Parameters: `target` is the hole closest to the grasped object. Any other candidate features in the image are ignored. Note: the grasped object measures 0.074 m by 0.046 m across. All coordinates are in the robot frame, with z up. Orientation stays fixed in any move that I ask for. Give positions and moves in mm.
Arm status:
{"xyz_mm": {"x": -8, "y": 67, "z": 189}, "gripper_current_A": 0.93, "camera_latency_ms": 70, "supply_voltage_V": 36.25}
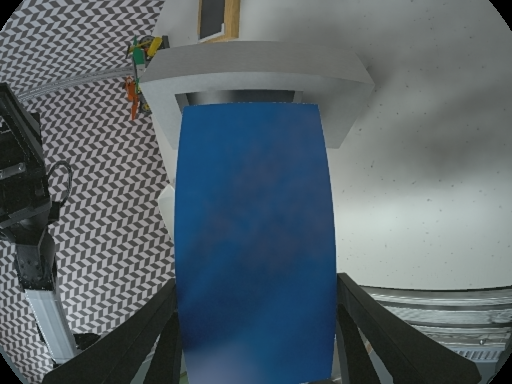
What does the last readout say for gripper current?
0.93 A
